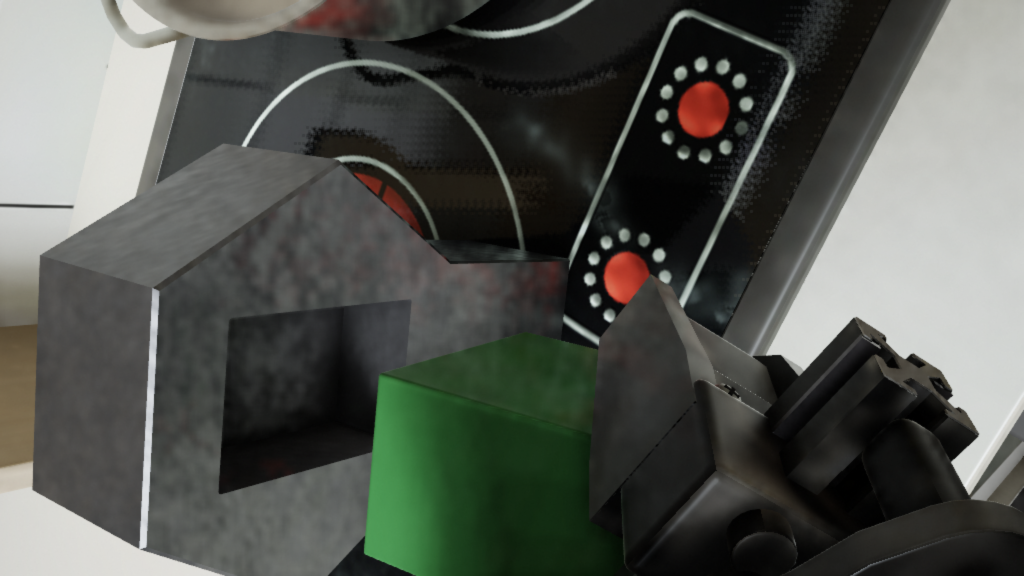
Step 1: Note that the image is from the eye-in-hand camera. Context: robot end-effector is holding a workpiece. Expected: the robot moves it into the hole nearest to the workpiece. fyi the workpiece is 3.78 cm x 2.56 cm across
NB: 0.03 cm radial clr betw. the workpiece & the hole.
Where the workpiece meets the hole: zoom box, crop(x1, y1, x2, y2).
crop(150, 6, 720, 576)
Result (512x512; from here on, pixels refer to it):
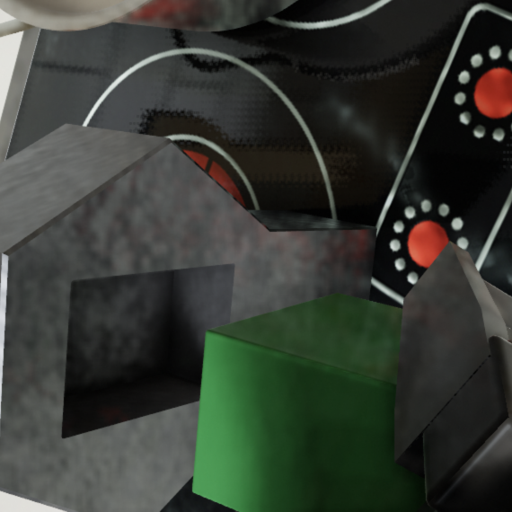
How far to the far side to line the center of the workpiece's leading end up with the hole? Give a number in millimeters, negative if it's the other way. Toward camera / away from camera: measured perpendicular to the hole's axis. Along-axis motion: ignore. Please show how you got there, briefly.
Leading end at [270, 383], hole at [155, 343]
Gap along the axis ≈ 23.4 mm
Pushed straight in, it lands at [170, 349]
Its miss has a component of 16.3 px to the far side
Scale that way ≈ 3.87 px/mm
Offset = 16.3 / 3.87 = 4.2 mm
Final answer: -4.2
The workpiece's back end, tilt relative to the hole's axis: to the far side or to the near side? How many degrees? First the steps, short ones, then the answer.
Leading end at [270, 383]
20 mm back along its center line: [376, 416]
If it were straight, that would be at [371, 416]
The difference has a component of 5.7 px to the far side
At about 3.19 px/mm, that's 5.7 / 3.19 = 1.8 mm
Its back end leans asin(1.8 / 20) = 5° that way, so its leading end points to the near side
Final answer: far side, 5°
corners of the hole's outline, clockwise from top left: [71, 280], [235, 263], [223, 394], [61, 439]
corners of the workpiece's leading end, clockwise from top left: [204, 329], [336, 291], [321, 424], [190, 492]
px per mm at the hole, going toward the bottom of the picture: 5.7
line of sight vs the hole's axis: 46°
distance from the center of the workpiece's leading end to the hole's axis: 4.2 mm
